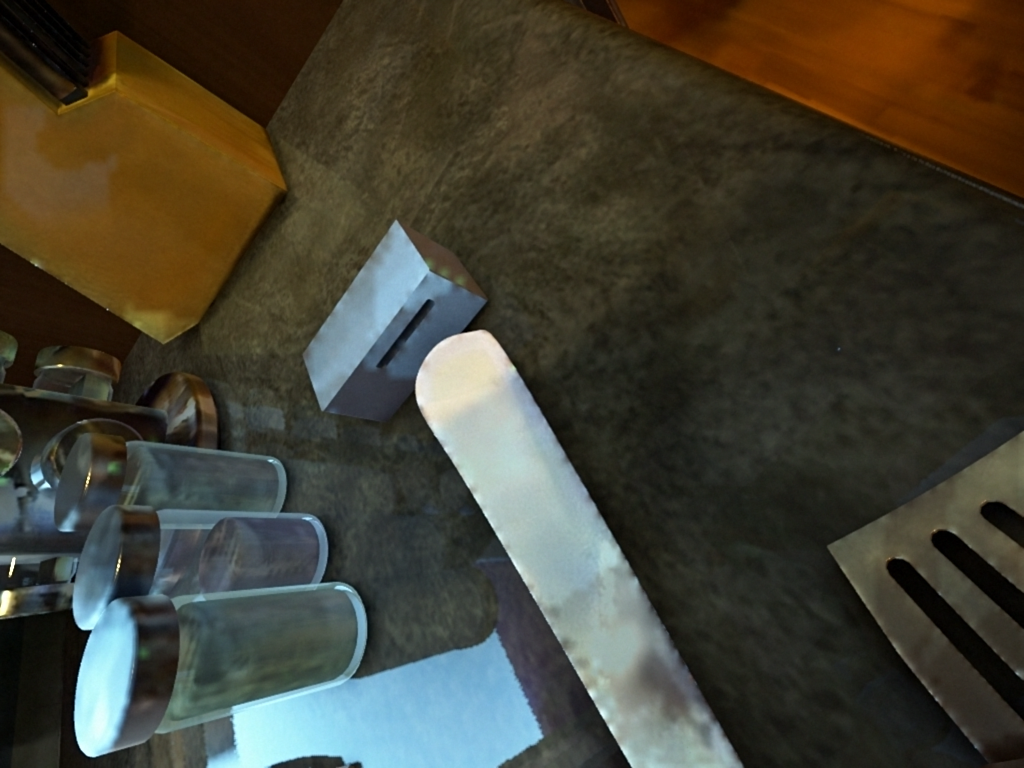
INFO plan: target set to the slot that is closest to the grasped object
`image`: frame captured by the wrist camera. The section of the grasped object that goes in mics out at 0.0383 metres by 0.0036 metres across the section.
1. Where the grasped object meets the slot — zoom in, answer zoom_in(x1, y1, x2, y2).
zoom_in(200, 180, 760, 740)
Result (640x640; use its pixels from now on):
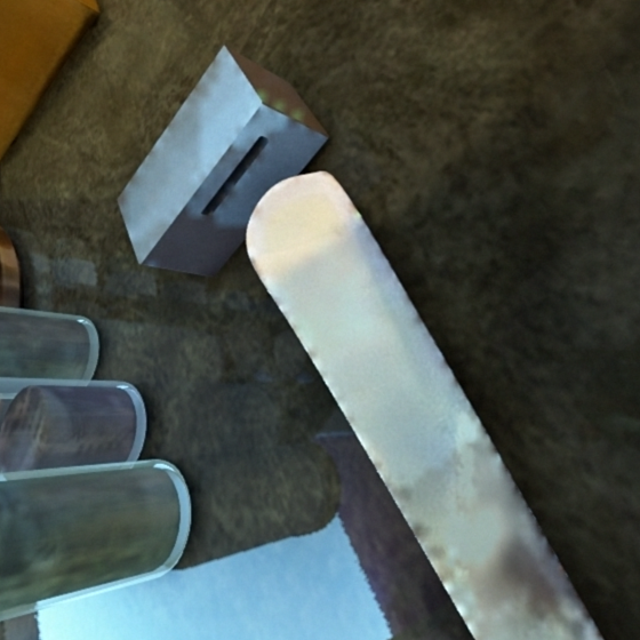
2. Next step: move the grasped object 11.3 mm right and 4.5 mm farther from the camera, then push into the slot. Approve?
No. That move goes the wrong way. Roll the grasped object 20.8° counterclockwise, as seen from its back end. Move the grasped object 11.3 mm left and 4.5 mm farther from the camera. Then push it straight in.
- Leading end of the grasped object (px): (276, 187)
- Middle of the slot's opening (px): (234, 177)
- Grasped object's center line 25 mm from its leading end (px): (305, 236)
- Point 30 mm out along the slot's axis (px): (264, 232)
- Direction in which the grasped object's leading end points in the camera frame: [-0.46, -0.68, 0.58]
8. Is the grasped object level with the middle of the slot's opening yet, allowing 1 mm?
No
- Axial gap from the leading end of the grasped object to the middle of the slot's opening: 18.6 mm
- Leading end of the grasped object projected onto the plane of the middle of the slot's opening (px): (257, 155)
